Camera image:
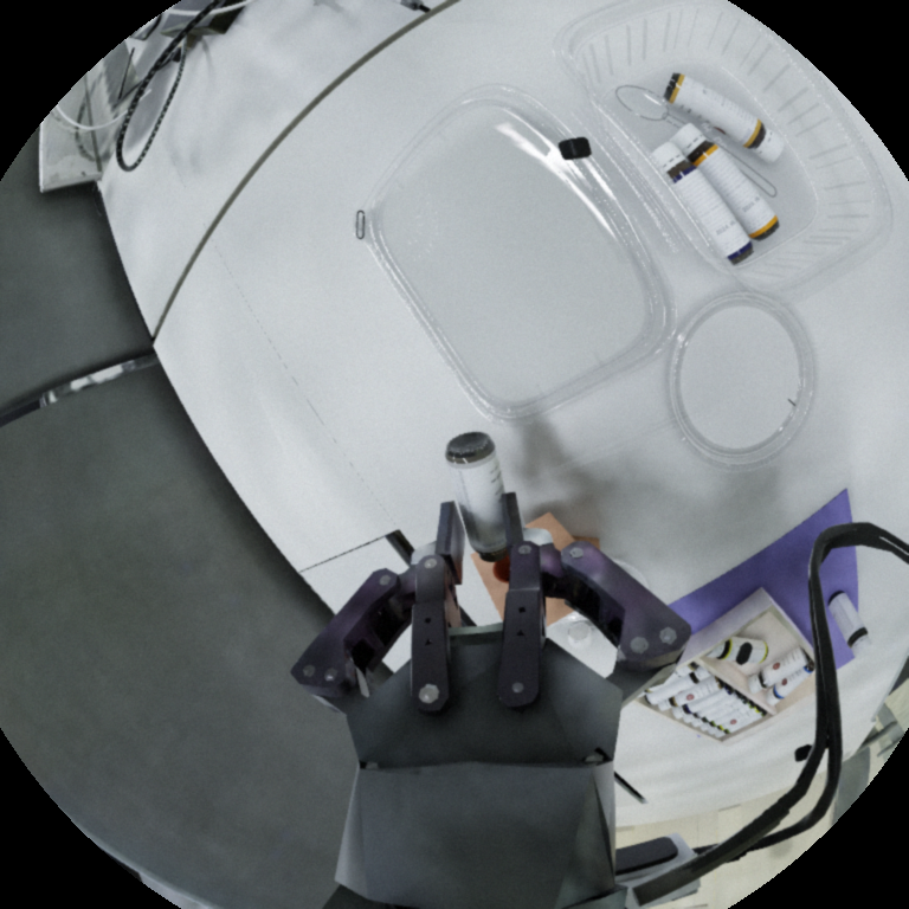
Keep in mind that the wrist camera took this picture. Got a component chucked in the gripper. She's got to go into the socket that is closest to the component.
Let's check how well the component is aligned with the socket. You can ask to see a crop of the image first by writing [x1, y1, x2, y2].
[370, 350, 650, 630]
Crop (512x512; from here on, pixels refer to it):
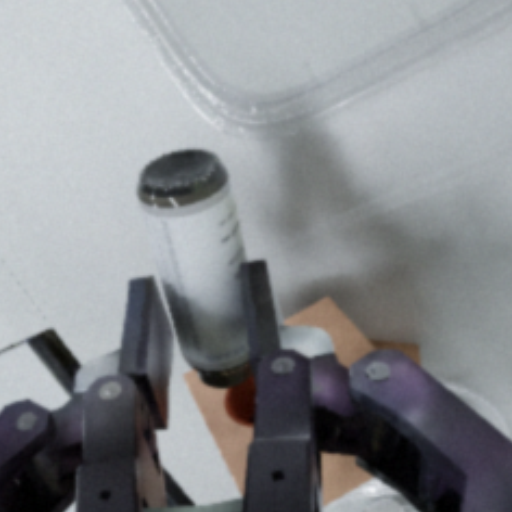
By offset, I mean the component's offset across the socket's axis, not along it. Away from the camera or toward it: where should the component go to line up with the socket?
Away from it
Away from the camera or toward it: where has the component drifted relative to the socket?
Toward it
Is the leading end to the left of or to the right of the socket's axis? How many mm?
7 mm left
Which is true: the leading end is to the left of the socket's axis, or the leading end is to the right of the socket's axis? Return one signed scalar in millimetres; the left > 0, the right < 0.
7
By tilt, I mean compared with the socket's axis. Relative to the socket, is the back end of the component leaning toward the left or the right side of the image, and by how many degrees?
Toward the right side, 9 degrees
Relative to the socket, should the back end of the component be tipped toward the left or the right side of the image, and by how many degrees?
Toward the left side, 9 degrees
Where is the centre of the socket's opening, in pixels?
(263, 393)
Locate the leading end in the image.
(226, 366)
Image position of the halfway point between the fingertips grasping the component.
(208, 296)
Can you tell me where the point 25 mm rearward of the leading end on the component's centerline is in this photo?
(212, 305)
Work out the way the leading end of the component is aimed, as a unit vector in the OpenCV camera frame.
[0.23, 0.85, 0.48]
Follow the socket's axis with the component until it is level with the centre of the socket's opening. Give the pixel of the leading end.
(250, 414)
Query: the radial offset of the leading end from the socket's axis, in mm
9
